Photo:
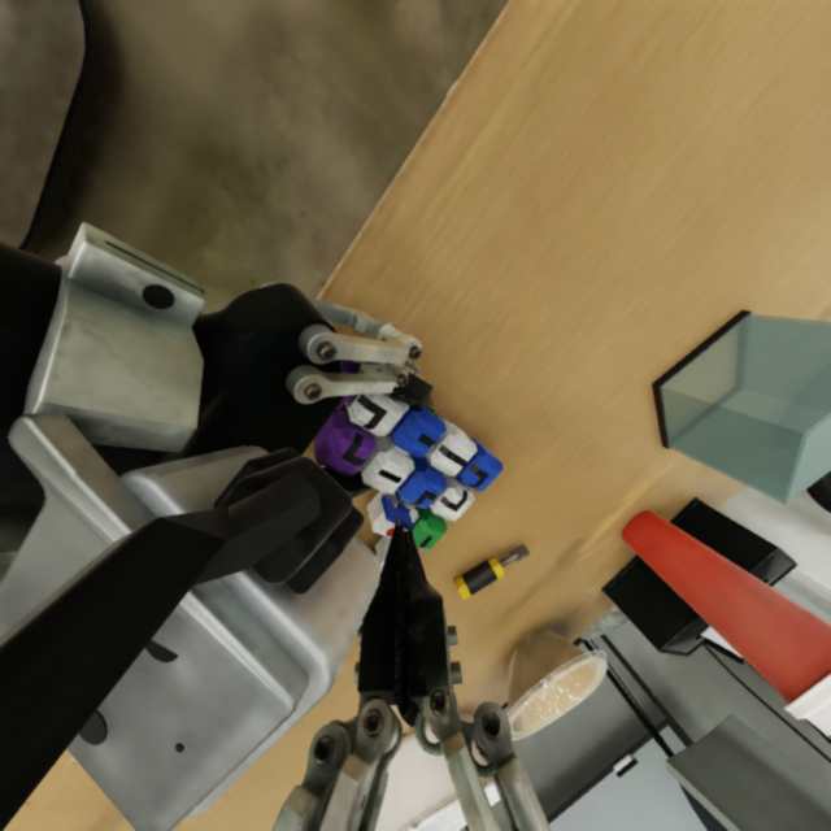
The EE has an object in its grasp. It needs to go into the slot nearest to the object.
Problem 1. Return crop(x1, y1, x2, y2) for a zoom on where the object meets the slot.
crop(330, 450, 460, 580)
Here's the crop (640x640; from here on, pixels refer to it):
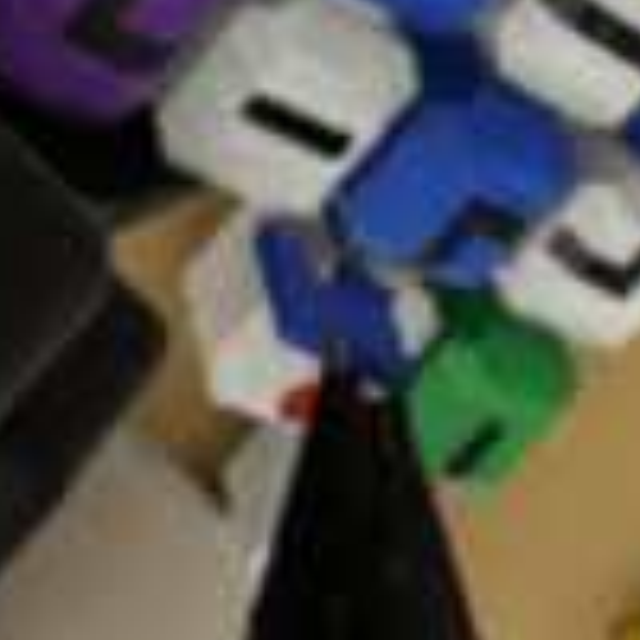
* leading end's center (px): (311, 247)
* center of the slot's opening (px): (299, 130)
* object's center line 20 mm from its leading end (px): (345, 348)
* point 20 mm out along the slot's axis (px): (341, 239)
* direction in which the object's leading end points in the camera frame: [-0.25, -0.23, 0.94]
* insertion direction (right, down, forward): [-0.32, -0.44, 0.84]
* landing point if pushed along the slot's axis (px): (278, 154)

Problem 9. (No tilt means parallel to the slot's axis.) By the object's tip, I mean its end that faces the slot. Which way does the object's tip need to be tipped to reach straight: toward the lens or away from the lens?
Toward the lens, by 14°.

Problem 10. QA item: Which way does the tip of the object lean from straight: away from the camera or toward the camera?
The tip leans 14° away from the camera.

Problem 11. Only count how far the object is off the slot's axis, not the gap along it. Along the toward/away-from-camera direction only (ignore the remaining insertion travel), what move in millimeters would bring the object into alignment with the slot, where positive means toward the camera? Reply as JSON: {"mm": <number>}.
{"mm": 2.3}

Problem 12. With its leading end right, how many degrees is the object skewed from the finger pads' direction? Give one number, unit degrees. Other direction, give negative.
-15

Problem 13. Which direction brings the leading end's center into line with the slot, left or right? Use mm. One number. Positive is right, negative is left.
3.5

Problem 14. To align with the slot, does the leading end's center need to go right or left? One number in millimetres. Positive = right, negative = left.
3.5
